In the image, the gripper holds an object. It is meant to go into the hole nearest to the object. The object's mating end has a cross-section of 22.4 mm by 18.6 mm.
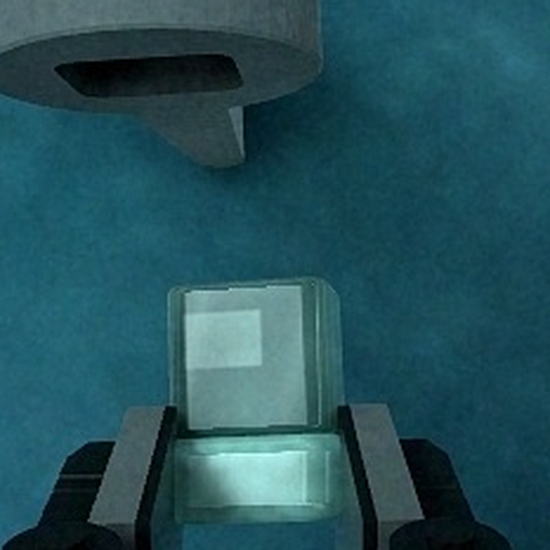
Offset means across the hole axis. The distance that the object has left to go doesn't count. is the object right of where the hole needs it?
yes
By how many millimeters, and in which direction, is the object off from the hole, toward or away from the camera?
3.0 mm toward the camera
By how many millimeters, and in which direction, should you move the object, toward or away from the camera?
3.0 mm away from the camera
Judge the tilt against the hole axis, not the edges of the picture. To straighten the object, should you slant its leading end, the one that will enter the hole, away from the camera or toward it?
toward
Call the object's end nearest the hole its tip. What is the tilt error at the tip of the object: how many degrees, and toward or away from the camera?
6° away from the camera
